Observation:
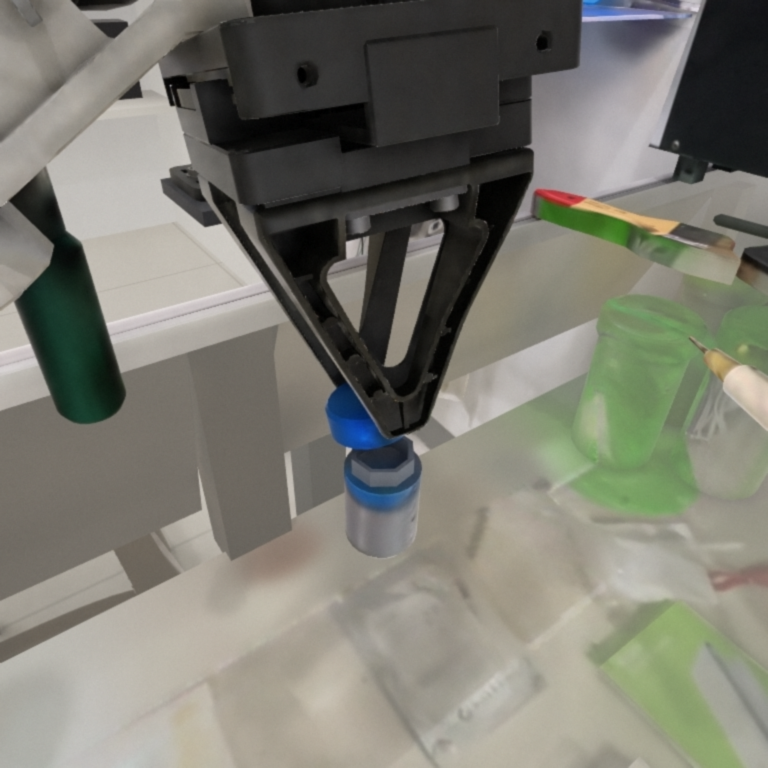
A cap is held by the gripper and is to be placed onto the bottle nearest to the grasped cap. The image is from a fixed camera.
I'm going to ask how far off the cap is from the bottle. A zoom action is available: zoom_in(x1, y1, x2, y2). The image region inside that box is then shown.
zoom_in(320, 350, 470, 500)
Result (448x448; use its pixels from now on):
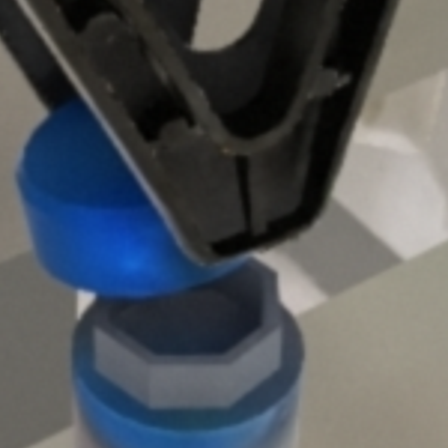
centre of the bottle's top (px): (187, 297)
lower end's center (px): (155, 218)
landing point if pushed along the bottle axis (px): (154, 276)
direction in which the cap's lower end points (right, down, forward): [0.16, 0.84, 0.51]
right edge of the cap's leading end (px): (280, 202)
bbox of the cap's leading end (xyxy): [32, 148, 280, 297]
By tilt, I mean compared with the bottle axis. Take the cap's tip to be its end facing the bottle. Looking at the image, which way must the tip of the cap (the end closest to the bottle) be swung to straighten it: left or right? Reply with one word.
left
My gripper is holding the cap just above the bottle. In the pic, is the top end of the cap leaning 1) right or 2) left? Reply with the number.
2
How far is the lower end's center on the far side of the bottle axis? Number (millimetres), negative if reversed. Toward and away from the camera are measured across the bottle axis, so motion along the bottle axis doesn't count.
3
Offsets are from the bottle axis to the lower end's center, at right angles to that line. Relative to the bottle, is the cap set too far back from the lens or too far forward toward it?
Too far back from the lens, 3 mm.
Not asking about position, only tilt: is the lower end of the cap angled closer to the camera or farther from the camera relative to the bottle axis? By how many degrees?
closer, 5°
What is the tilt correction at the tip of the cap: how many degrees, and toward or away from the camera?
5° away from the camera
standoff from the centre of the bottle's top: 8 mm
